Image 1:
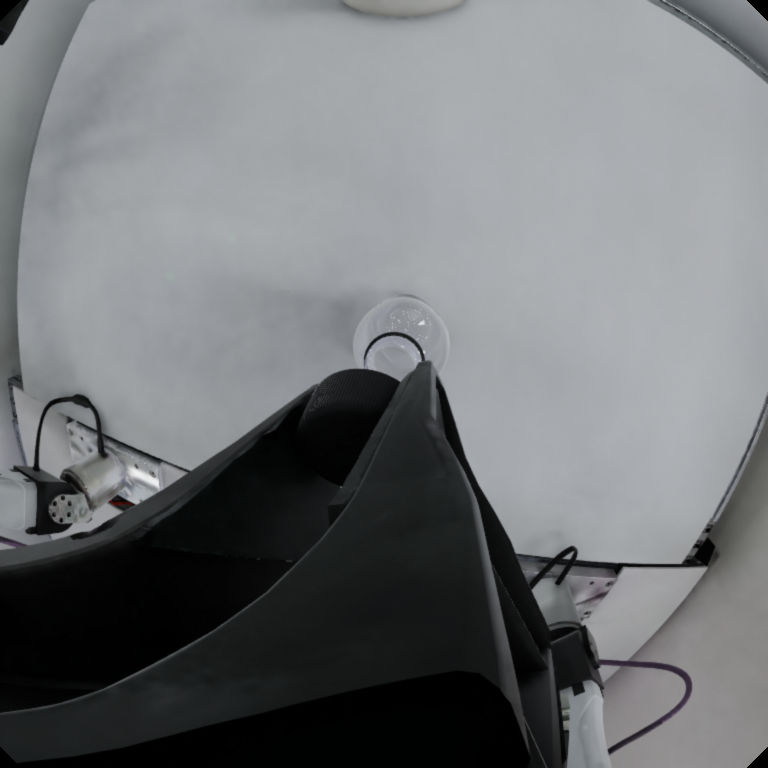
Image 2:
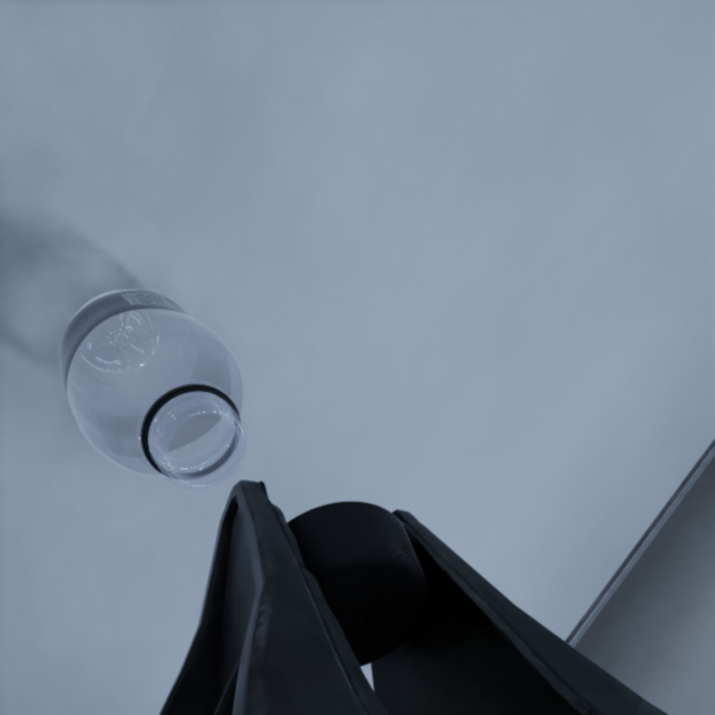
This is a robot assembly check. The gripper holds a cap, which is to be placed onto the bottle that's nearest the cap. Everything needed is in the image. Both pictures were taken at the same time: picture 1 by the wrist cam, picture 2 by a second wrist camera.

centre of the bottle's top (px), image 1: (391, 369)
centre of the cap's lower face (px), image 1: (365, 416)
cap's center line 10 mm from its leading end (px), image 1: (358, 442)
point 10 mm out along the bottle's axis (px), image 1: (389, 375)
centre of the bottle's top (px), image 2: (206, 450)
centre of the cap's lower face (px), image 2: (334, 560)
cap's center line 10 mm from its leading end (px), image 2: (346, 601)
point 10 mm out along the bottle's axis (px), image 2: (216, 463)
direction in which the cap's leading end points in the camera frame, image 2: [-0.26, -0.48, 0.84]
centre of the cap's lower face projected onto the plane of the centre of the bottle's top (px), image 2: (219, 431)
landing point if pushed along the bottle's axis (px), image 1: (392, 356)

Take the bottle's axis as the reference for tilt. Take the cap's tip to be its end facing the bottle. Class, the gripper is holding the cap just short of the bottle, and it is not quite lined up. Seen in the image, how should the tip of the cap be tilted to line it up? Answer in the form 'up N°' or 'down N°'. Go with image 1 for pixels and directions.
down 19°

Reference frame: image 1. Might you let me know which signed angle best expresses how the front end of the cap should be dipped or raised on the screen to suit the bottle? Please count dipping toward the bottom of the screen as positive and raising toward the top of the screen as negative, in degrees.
+19°

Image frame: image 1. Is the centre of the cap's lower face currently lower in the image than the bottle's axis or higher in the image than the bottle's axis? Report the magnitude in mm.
6 mm higher

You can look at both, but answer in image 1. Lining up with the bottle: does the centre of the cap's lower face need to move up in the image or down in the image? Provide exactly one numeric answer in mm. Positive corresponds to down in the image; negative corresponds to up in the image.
6

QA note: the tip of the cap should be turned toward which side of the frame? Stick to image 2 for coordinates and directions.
Left

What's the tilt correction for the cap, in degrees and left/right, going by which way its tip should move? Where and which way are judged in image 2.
13° left
